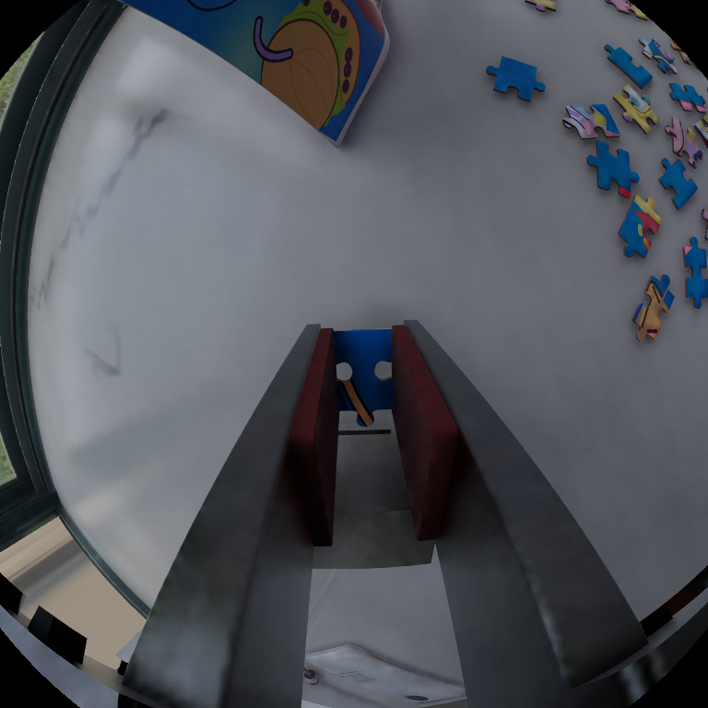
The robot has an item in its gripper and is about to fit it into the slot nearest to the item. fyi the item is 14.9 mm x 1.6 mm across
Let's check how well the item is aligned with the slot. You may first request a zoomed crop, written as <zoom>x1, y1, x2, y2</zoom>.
<zoom>240, 300, 490, 550</zoom>
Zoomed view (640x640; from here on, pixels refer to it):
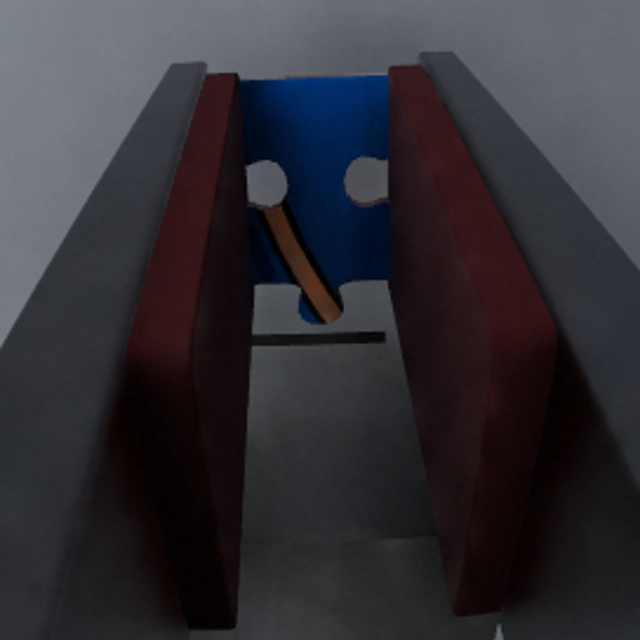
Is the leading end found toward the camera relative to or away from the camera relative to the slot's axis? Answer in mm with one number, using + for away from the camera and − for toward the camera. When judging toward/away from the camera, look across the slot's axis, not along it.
-10.7
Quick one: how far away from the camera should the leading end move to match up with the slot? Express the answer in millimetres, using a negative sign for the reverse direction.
+10.7
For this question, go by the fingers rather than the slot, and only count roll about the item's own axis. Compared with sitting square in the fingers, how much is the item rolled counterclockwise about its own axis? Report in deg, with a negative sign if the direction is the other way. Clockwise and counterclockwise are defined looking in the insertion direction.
-2
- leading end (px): (321, 321)
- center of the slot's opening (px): (317, 339)
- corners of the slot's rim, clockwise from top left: (248, 334), (385, 331), (388, 342), (247, 346)
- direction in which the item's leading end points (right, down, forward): [0.05, 0.97, 0.22]
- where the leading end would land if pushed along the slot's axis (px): (321, 385)
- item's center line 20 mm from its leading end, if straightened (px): (319, 127)
